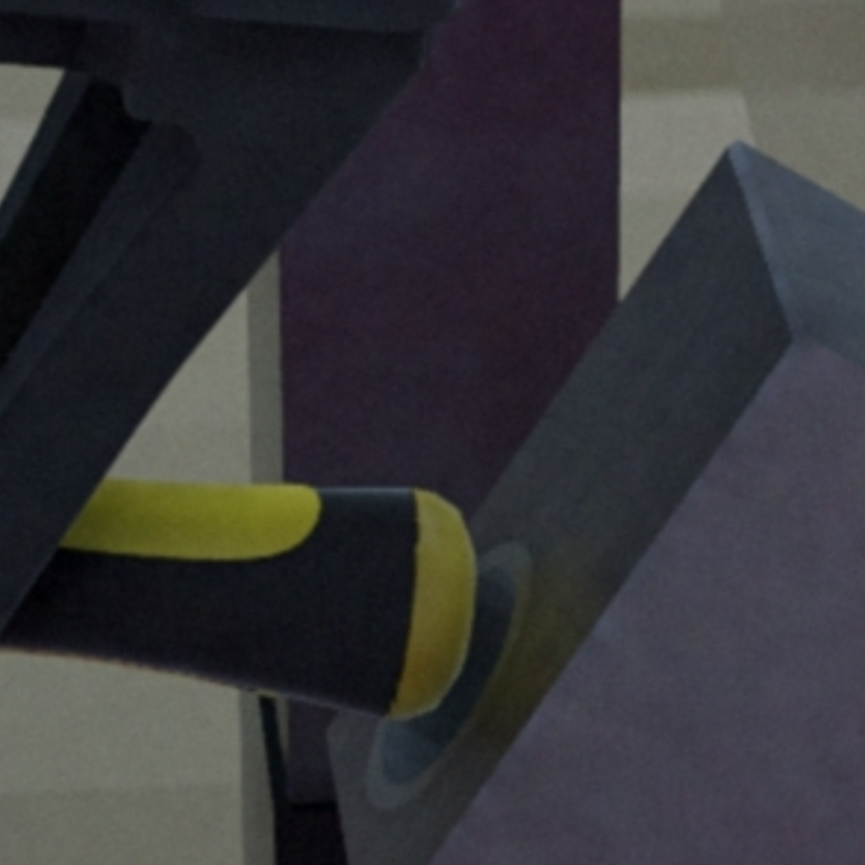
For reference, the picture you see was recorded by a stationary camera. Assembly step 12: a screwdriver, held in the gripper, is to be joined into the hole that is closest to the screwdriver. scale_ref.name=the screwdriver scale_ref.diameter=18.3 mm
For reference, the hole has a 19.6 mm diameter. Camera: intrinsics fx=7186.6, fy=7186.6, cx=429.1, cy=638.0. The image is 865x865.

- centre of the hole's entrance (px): x=448, y=675
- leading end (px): x=462, y=611
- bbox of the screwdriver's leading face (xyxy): [444, 511, 482, 711]
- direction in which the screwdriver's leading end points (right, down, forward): [0.98, 0.11, 0.15]
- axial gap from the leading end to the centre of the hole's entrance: 3 mm
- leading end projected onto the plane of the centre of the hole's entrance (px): x=490, y=626
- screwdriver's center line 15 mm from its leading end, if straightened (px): x=303, y=524
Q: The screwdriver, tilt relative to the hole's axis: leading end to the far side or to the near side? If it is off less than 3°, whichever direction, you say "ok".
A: near side
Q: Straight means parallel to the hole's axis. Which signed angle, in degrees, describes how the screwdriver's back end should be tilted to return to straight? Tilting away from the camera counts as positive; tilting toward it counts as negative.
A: -8°
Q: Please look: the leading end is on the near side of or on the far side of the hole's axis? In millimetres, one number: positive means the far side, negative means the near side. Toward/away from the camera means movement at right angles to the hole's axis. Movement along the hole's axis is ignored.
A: -4
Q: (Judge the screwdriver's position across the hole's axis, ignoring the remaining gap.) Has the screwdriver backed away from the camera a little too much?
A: No
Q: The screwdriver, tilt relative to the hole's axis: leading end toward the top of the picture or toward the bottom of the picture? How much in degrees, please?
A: 22° up
